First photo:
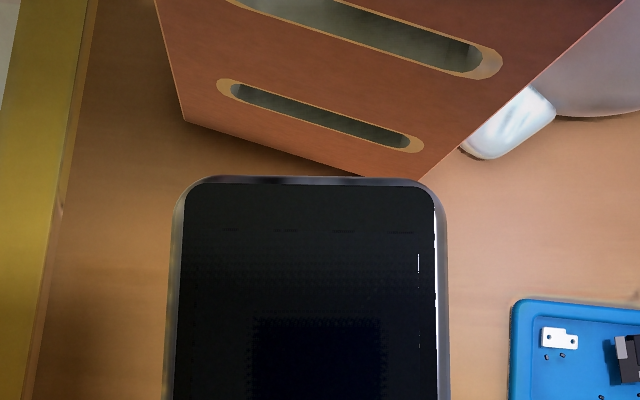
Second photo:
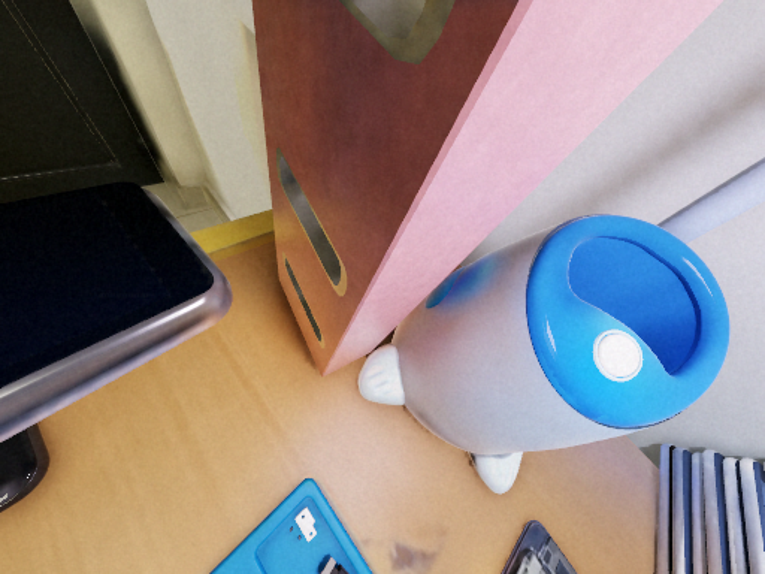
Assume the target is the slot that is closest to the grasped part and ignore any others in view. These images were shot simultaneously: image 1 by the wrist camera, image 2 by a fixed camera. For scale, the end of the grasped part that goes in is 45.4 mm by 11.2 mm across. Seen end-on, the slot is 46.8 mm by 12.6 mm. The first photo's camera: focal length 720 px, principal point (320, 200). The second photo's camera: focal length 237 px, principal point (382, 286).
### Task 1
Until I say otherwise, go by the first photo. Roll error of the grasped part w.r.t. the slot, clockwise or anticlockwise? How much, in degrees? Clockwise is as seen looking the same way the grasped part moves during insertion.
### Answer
anticlockwise, 7 degrees
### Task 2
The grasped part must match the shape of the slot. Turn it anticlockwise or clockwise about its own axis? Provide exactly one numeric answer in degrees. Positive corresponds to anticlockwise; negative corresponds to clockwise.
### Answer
-7
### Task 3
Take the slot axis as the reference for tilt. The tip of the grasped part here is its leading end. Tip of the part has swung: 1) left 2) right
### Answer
1
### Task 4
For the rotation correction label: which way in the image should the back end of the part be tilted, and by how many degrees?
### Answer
Left, 15°
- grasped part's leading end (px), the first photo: (310, 177)
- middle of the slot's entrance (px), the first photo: (354, 24)
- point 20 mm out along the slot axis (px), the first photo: (322, 129)
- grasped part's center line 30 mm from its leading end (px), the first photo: (306, 360)
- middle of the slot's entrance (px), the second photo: (307, 218)
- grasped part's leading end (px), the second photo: (194, 240)
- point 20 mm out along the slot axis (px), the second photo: (233, 231)
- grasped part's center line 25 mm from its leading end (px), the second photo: (47, 290)
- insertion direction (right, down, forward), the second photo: [0.82, -0.30, 0.49]
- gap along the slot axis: 28.6 mm
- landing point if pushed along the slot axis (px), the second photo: (307, 220)
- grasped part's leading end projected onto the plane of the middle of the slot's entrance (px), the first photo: (355, 26)
